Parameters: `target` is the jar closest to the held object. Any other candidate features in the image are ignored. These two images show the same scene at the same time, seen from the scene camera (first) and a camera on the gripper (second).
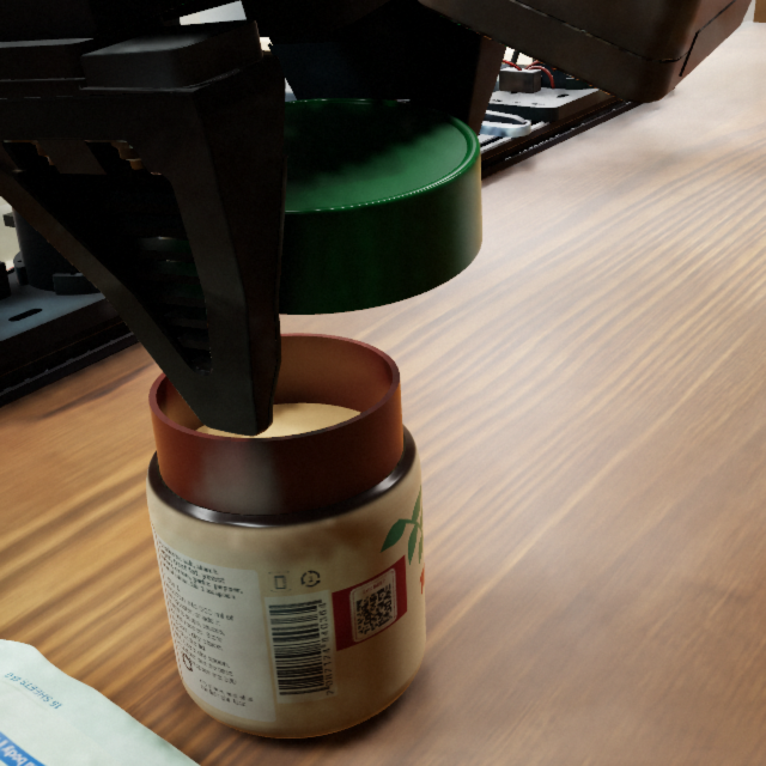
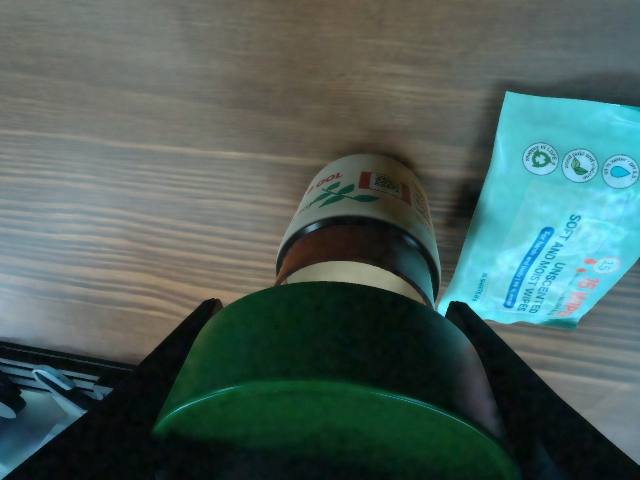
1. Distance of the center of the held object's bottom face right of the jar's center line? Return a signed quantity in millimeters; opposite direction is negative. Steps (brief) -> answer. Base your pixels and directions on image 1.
Leading end at (324, 240), jar at (275, 381)
Gap along the axis ≈ 37.1 mm
Pushed straight on, it lands at (335, 396)
Its miss has a component of 59.0 px right
Scale that way ≈ 4.33 px/mm
Offset = 59.0 / 4.33 = 13.6 mm
=> +13.6
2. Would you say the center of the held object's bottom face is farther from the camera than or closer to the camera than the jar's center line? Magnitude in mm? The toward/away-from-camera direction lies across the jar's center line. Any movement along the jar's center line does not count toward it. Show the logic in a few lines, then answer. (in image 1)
Image 1: leading end at (324, 240), jar at (275, 381)
Image 2: leading end at (332, 394), jar at (348, 322)
Let g be the gap along the axis, d the offset away from image 1's camera, and s the offset to the right in image 1
s ≈ 13.6 mm
In image 1 it looks 28.9 mm out along the axis: 0.91 g + 0.42 d - 0.01 s = 28.9
In image 2 it looks -1.3 mm across the axis (right is positive): -0.73 d - 0.69 s = -1.3
Solving: g = 37.0 mm, d = -11.1 mm
=> Closer, 11.1 mm
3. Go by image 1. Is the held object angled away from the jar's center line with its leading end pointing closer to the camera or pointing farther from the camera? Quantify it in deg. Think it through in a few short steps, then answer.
If it were straight, the held object would be seen about 72° from end-on
It's seen about 66° from end-on
Its rear end leans 72 - 66 = 6° closer to the camera, so its leading end points farther from the camera
=> Farther, 6°
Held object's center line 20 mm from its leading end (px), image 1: (316, 150)
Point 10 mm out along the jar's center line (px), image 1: (271, 342)
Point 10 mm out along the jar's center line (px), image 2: (345, 346)
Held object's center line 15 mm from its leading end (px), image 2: (327, 464)
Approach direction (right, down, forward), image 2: [0.18, -0.57, 0.80]
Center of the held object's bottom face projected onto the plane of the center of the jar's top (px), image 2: (349, 286)
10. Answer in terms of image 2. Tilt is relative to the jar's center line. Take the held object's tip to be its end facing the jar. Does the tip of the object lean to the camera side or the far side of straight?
It leans to the far side, by 4°.
